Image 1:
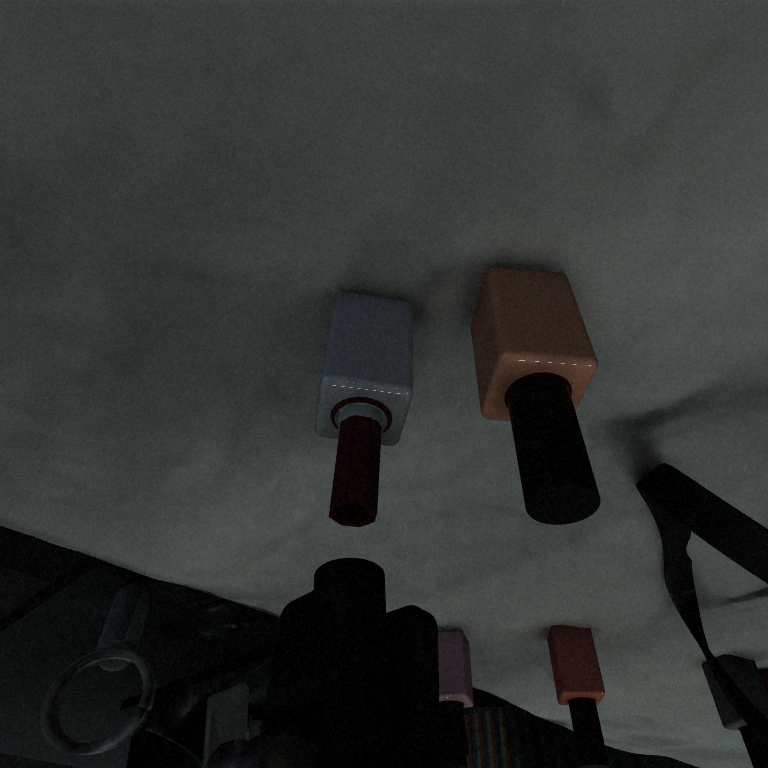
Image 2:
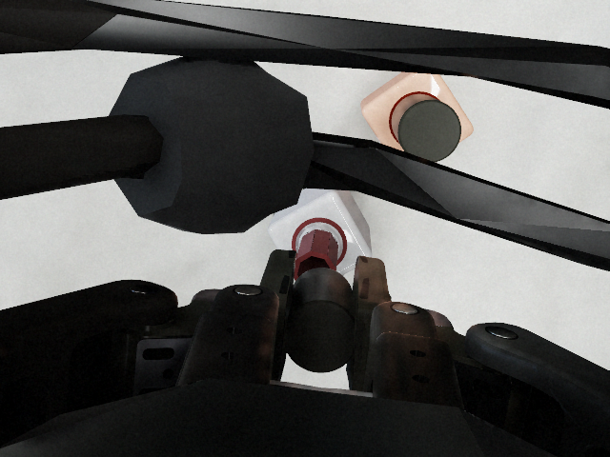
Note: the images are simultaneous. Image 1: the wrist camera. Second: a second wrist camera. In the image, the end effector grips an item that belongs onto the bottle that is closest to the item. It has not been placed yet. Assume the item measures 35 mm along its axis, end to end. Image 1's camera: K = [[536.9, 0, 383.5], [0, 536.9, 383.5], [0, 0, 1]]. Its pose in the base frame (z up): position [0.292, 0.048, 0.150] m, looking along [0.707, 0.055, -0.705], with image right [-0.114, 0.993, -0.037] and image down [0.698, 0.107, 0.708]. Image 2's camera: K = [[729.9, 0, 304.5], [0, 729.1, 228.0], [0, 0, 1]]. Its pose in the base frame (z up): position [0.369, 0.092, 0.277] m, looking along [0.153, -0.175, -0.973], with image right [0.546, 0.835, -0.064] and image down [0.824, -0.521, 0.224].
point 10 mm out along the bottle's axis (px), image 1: (349, 551)
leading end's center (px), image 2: (321, 298)
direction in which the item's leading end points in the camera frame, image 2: [0.03, -0.15, 0.99]
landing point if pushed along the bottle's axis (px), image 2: (323, 282)
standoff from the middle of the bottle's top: 14.1 mm
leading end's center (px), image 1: (349, 574)
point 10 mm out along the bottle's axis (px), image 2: (312, 282)
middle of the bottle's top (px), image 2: (314, 272)
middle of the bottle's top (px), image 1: (353, 514)
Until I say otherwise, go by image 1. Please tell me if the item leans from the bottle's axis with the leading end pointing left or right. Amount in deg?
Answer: left, 4.0°
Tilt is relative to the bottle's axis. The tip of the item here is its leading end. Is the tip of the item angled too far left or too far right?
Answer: Too far left
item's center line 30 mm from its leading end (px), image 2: (320, 331)
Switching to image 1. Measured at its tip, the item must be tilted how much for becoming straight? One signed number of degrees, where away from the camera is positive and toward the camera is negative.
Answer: -2.2°
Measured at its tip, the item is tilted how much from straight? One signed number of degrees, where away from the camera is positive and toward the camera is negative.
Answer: +2.2°
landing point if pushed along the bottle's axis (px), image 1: (354, 522)
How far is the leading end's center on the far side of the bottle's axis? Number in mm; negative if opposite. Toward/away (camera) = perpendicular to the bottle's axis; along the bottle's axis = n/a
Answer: 4.0
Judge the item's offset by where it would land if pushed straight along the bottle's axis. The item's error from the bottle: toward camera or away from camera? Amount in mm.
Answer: Away from camera, 4.0 mm.
